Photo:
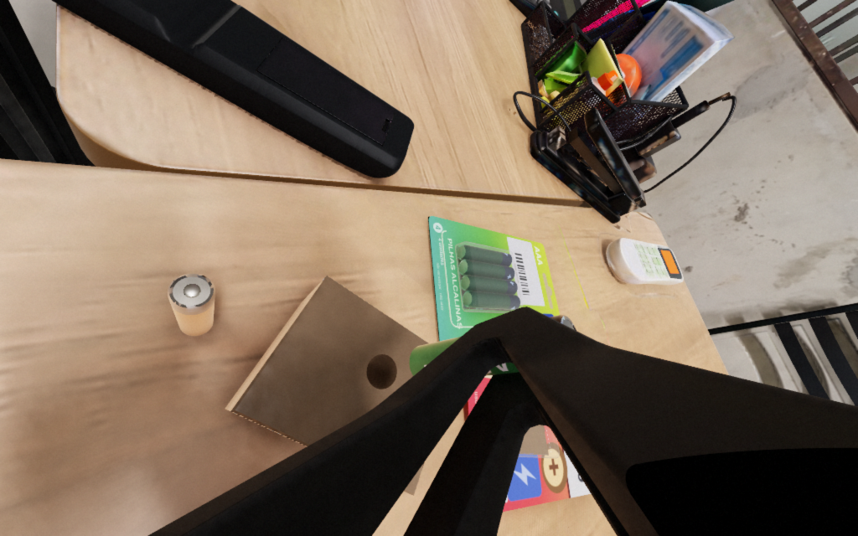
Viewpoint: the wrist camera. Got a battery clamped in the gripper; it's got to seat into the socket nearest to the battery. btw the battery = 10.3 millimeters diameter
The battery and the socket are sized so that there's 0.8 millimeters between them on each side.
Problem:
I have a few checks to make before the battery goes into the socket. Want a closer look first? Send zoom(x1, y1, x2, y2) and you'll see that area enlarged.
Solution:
zoom(350, 320, 470, 440)
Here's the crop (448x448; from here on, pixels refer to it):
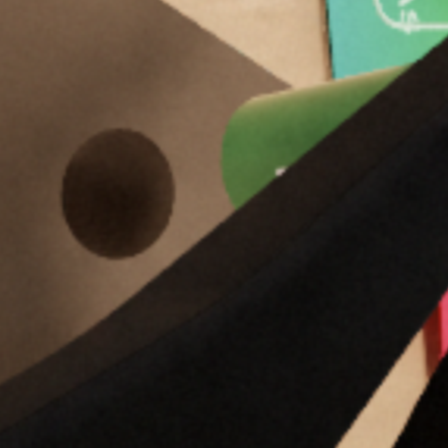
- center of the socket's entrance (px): (119, 192)
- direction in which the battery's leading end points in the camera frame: [-0.72, 0.31, 0.62]
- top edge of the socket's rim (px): (112, 128)
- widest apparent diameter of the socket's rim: 131 px
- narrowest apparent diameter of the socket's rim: 113 px
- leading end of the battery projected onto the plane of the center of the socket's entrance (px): (117, 191)
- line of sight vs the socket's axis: 25.7°
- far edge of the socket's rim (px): (174, 182)
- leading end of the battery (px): (264, 164)
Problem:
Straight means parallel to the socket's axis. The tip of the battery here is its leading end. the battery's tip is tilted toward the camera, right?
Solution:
yes
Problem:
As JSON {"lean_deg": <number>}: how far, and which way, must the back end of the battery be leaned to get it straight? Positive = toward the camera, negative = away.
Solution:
{"lean_deg": 12.5}
